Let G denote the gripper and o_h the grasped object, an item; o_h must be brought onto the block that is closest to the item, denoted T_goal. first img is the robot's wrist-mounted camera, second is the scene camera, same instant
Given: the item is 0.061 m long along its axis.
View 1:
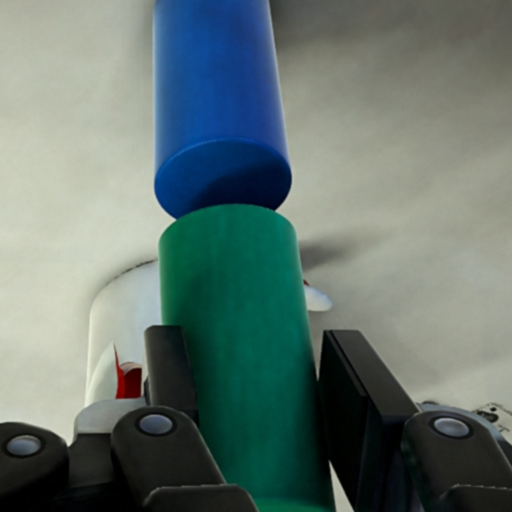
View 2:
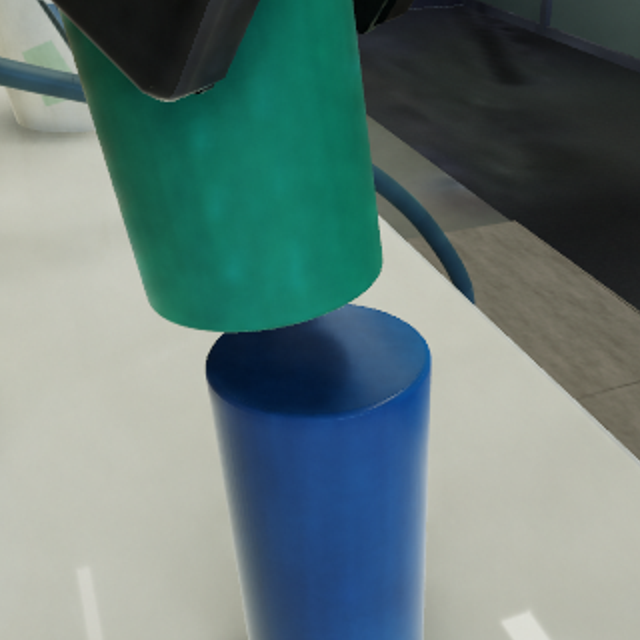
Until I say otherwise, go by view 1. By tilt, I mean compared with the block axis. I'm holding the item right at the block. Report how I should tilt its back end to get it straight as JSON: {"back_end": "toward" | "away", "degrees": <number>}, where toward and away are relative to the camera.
{"back_end": "toward", "degrees": 6}
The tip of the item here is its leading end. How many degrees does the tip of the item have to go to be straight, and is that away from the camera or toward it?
6°, away from the camera
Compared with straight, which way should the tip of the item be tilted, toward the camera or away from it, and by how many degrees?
Away from the camera, 6°
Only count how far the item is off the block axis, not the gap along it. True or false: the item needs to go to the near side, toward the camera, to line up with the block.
True
